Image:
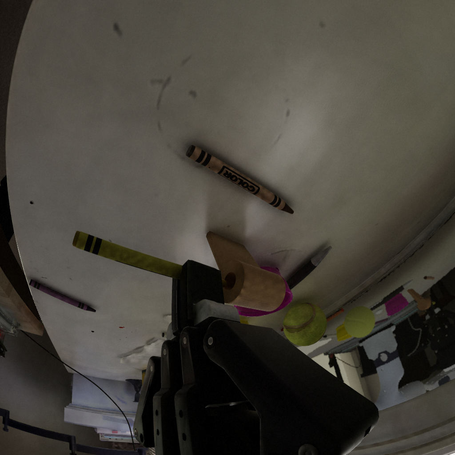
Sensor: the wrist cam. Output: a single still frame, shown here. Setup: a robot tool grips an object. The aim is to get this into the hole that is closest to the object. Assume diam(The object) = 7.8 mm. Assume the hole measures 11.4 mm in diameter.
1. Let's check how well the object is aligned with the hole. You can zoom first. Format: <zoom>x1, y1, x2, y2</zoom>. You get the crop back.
<zoom>180, 240, 280, 340</zoom>
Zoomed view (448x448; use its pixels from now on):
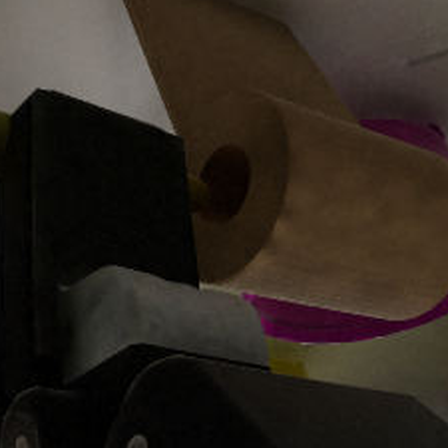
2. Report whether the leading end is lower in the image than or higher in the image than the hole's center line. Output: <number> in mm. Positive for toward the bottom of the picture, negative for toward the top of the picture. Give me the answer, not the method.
2.5
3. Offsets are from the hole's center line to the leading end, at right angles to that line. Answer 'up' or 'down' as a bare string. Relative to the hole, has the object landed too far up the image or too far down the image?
down
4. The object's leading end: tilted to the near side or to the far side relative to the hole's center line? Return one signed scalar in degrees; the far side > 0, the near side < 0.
1
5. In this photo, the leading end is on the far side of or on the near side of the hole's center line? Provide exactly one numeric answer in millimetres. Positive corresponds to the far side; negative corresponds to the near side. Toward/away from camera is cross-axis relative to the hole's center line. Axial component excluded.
2.6
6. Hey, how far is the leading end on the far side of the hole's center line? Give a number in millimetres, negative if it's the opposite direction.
2.6
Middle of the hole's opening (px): [222, 185]
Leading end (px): [200, 198]
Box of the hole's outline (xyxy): [196, 144, 250, 226]
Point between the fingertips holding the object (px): [71, 146]
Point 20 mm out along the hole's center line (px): [95, 147]
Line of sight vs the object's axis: 54 degrees
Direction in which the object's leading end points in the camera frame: [0.78, 0.33, 0.53]
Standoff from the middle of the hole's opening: 1.0 mm
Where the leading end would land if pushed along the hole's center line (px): [206, 199]
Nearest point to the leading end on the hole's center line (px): [216, 183]
